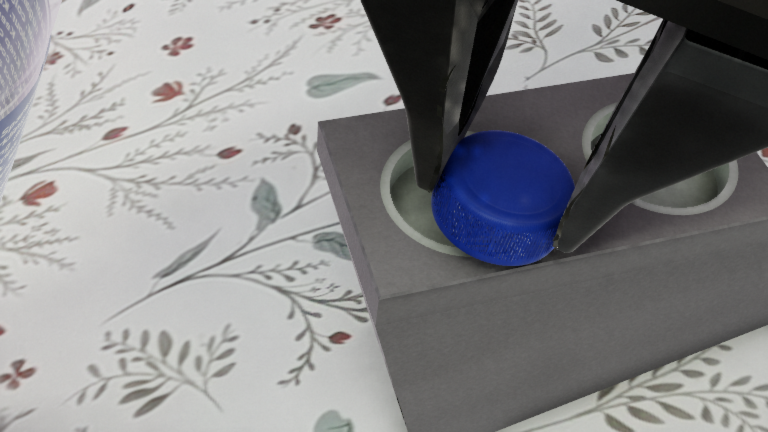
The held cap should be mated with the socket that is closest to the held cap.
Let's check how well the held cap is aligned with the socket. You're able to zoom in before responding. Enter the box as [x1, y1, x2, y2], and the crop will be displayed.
[340, 20, 720, 400]
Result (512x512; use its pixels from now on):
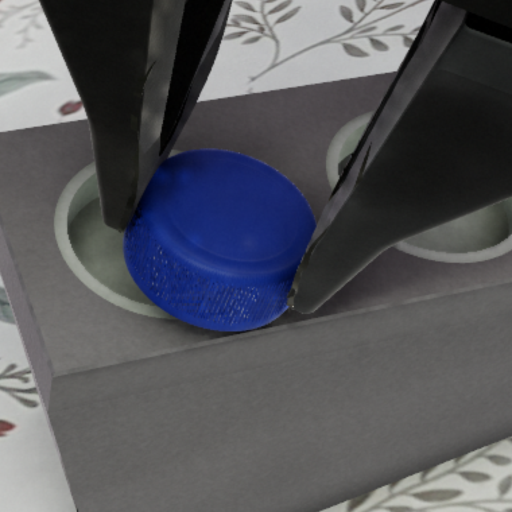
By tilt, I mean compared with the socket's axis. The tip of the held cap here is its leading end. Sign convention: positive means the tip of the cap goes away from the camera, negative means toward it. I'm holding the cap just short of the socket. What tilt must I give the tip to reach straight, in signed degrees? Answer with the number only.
4
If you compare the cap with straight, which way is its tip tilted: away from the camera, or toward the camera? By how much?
Toward the camera, 4 degrees
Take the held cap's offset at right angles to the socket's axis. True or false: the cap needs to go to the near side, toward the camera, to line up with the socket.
False
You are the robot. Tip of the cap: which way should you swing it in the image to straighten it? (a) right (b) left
a
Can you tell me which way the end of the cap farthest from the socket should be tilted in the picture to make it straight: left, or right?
Left
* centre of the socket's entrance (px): [165, 228]
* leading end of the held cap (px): [210, 259]
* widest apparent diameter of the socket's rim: 199 px
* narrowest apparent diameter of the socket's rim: 148 px
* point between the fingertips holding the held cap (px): [221, 239]
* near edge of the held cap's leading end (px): [195, 326]
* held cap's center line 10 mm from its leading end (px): [227, 219]
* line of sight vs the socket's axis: 42 degrees
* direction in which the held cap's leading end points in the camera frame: [-0.18, 0.64, 0.74]
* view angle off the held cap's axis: 45 degrees
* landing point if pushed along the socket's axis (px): [207, 269]
